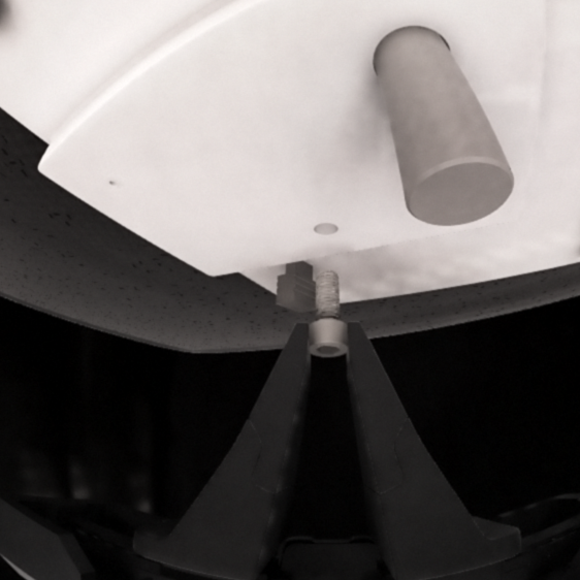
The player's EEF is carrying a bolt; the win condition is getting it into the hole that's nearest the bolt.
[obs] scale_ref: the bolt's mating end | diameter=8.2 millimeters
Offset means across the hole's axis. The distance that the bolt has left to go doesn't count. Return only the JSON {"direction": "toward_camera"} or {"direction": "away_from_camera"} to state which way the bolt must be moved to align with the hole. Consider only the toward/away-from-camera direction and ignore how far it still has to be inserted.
{"direction": "toward_camera"}

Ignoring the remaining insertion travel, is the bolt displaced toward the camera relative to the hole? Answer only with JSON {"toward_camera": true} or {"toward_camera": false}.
{"toward_camera": false}

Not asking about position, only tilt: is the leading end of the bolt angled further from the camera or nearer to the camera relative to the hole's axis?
Further

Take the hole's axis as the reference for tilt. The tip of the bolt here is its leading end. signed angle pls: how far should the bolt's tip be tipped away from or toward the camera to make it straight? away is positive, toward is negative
-13.4°
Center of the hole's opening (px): [326, 229]
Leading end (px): [327, 276]
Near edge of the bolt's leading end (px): [327, 269]
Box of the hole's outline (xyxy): [314, 223, 337, 235]
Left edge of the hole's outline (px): [313, 229]
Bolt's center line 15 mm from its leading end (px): [327, 313]
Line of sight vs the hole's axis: 60.0°
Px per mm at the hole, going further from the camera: 1.3
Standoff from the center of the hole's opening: 18 mm
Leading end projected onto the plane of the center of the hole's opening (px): [326, 232]
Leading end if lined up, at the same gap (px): [326, 274]
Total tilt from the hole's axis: 13.4°
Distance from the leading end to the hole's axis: 2 mm
